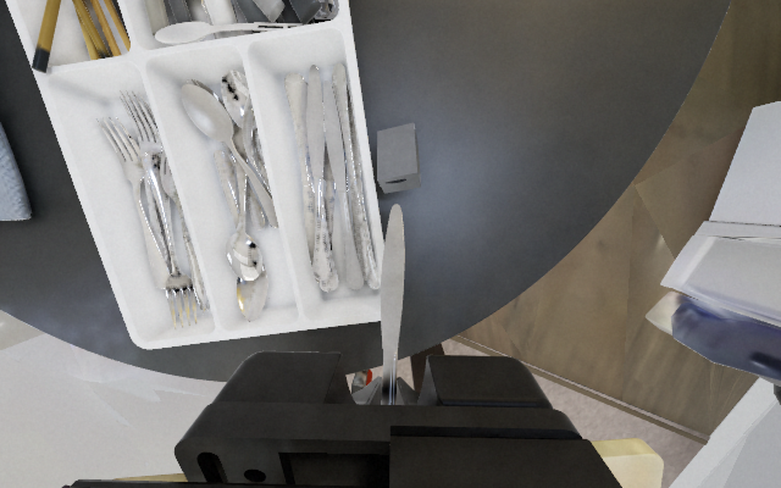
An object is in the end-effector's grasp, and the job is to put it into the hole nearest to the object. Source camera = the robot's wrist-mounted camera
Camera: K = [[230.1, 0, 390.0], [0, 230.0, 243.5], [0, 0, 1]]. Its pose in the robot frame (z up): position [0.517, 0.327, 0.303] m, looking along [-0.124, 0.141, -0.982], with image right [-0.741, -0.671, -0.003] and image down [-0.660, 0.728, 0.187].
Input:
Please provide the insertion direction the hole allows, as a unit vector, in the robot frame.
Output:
[0.58, -0.61, -0.54]

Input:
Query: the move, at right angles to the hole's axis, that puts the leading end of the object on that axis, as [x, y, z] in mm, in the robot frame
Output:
[2.0, -2.2, 4.7]

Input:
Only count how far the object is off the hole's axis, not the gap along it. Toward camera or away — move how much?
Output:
6 mm toward the camera.

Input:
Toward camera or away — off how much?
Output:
6 mm away from the camera.

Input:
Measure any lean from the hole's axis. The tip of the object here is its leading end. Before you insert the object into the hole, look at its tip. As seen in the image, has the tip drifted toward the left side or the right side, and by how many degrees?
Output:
The right side, 3 degrees

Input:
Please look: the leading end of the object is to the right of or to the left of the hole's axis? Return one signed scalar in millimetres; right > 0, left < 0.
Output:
0

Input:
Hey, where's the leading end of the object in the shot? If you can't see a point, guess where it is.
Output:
(396, 204)

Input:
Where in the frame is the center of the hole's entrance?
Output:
(395, 181)

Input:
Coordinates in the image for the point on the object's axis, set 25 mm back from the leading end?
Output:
(395, 230)

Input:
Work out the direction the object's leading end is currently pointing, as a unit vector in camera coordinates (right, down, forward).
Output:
[0.04, -0.93, 0.37]

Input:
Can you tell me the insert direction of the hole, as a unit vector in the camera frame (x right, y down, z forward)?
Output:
[-0.02, -0.93, 0.37]

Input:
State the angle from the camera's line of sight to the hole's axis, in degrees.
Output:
53

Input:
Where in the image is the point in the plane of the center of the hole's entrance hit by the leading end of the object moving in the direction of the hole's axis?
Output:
(395, 185)

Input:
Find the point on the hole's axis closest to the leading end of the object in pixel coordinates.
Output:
(396, 200)
